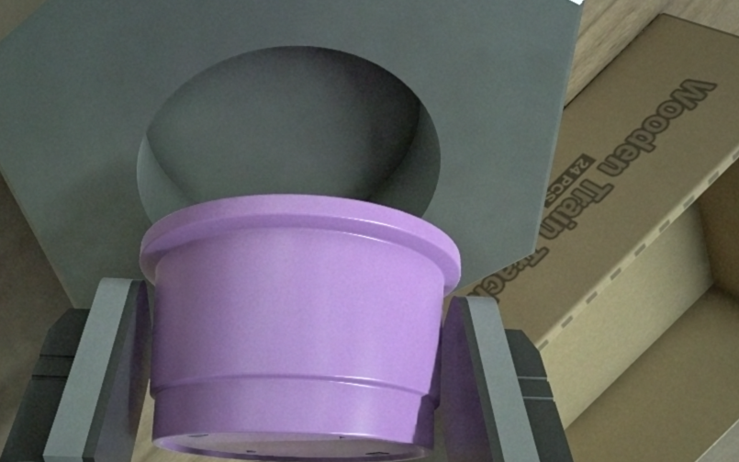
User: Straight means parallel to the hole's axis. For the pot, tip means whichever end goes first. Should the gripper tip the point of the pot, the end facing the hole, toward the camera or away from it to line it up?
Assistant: Away from it
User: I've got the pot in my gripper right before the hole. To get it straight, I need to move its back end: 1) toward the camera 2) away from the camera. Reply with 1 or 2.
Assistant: 1
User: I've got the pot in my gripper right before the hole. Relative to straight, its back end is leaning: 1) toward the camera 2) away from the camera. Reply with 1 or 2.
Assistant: 2
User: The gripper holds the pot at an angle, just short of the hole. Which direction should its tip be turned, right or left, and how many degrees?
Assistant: Left, 9 degrees
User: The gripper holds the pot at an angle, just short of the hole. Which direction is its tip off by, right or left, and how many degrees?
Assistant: Right, 9 degrees
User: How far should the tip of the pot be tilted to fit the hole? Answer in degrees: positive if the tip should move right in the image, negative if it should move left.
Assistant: -9°
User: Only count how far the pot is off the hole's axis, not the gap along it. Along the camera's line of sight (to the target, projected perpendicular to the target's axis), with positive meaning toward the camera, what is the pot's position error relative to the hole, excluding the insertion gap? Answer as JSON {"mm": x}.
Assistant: {"mm": -3}
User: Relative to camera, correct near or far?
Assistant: Near
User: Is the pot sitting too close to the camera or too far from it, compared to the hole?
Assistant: Too far
